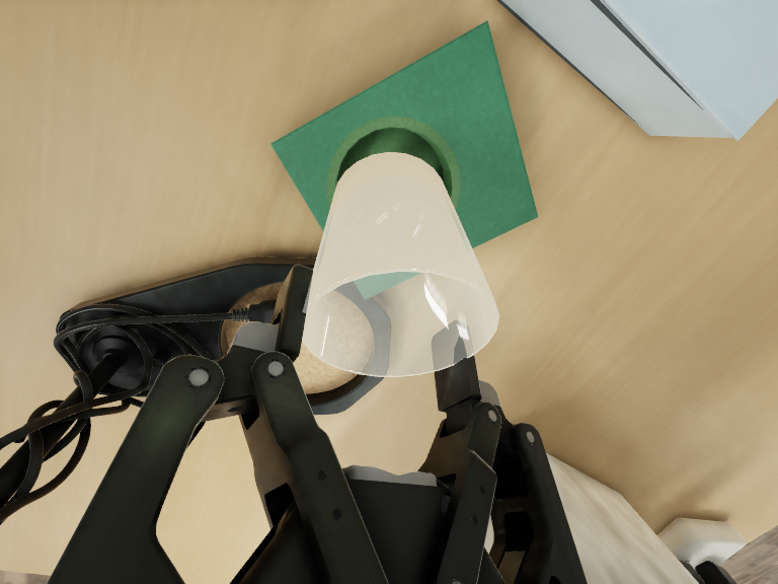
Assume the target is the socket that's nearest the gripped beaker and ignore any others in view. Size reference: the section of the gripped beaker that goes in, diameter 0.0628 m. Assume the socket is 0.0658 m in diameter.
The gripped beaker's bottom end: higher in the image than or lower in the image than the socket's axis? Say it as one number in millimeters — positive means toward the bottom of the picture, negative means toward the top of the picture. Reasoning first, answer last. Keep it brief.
Leading end at (390, 206), socket at (394, 192)
Gap along the axis ≈ 12.9 mm
Pushed straight in, it lands at (387, 201)
Its miss has a component of 8.6 px toward the bottom of the picture
Scale that way ≈ 1.81 px/mm
Offset = 8.6 / 1.81 = 4.8 mm
So: +4.8

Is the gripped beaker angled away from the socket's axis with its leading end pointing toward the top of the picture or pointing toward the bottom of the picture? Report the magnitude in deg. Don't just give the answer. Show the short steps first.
Leading end at (390, 206)
50 mm back along its center line: (395, 275)
If it were straight, that would be at (402, 233)
The difference has a component of 45.3 px toward the bottom of the picture
At about 2.26 px/mm, that's 45.3 / 2.26 = 20.0 mm
Its tail end leans asin(20.0 / 50) = 24° that way, so its leading end points toward the top of the picture
So: Up, 24 deg

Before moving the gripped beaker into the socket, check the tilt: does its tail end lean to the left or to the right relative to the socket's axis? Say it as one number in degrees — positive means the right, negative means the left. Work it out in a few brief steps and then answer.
Leading end at (390, 206)
50 mm back along its center line: (395, 275)
If it were straight, that would be at (402, 233)
The difference has a component of 5.3 px to the left
At about 2.39 px/mm, that's 5.3 / 2.39 = 2.2 mm
Its tail end leans asin(2.2 / 50) = 3° that way, so its leading end points to the right
So: -3

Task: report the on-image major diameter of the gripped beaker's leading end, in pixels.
114 px

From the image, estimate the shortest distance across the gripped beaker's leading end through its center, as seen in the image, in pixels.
96 px

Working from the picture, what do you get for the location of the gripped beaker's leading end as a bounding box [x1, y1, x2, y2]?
[333, 151, 446, 248]

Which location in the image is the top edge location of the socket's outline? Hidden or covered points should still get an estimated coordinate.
(395, 126)

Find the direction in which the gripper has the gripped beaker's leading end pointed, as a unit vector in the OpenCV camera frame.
[-0.04, -0.77, 0.63]
